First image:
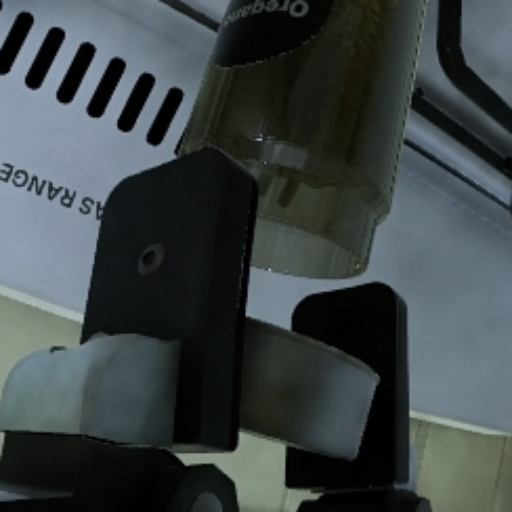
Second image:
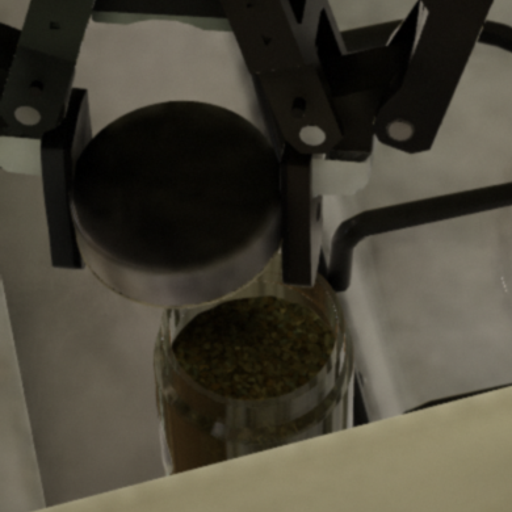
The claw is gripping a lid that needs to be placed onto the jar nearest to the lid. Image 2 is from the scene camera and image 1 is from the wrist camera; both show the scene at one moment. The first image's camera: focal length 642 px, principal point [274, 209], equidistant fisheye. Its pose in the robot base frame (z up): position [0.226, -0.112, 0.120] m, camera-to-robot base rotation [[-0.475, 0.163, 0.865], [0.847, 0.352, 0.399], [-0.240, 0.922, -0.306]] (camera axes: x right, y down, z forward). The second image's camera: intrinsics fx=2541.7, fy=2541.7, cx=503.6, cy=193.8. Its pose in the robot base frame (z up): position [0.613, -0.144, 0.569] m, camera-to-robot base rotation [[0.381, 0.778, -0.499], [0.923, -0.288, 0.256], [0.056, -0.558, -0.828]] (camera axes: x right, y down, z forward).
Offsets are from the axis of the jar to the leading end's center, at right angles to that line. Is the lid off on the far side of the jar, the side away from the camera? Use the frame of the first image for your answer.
No
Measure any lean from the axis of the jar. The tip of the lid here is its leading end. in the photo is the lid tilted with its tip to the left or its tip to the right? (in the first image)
right
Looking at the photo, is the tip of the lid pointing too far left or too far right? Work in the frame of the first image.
It's pointing too far right.
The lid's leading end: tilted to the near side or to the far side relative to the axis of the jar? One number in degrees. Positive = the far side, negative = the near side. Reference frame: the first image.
3
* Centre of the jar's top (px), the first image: [266, 248]
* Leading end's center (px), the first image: [240, 341]
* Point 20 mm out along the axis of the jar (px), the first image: [241, 346]
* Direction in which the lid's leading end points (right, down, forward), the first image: [0.28, -0.89, 0.35]
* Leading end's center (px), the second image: [182, 219]
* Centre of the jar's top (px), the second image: [252, 326]
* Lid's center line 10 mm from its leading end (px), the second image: [176, 193]
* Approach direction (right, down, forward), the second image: [-0.06, 0.56, 0.83]
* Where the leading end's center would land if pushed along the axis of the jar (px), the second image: [186, 271]
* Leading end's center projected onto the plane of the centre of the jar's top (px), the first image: [272, 218]
